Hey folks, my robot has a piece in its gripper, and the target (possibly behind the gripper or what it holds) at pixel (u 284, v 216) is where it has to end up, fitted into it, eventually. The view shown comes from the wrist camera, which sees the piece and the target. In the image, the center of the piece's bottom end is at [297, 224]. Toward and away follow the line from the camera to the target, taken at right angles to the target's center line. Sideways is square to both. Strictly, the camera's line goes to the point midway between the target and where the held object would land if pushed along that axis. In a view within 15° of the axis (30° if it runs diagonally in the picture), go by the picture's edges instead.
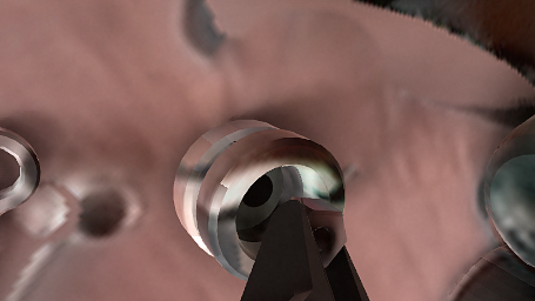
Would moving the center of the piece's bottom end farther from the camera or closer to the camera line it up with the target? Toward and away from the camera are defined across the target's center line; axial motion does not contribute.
closer
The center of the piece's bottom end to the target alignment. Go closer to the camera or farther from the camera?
closer
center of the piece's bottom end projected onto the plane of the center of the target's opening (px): [290, 218]
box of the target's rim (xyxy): [236, 165, 328, 263]
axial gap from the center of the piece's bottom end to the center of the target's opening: 0.33 cm
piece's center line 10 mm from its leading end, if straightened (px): [320, 241]
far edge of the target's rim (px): [315, 240]
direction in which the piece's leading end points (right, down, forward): [-0.45, -0.34, 0.83]
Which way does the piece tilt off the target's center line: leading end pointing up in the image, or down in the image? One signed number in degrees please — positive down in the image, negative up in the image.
1
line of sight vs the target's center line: 38°
